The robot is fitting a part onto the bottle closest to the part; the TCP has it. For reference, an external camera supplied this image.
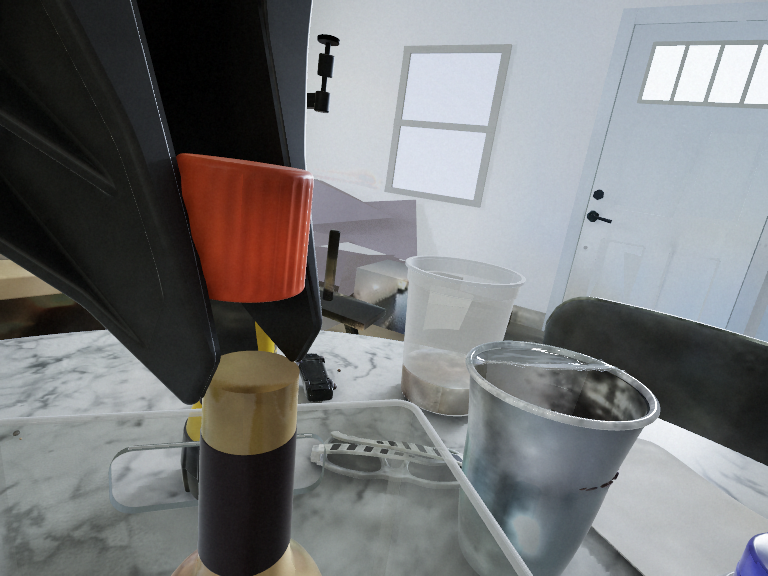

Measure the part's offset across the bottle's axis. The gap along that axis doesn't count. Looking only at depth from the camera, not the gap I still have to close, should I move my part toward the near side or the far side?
Toward the far side.
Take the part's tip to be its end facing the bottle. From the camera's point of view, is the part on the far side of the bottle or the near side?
The near side
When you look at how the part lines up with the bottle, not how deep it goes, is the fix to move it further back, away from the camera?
Yes
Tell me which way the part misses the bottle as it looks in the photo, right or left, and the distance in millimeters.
Left, 3 millimeters
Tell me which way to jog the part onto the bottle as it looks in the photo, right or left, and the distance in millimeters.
Right, 3 millimeters
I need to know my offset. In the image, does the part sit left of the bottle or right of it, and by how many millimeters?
Left of it, 3 mm
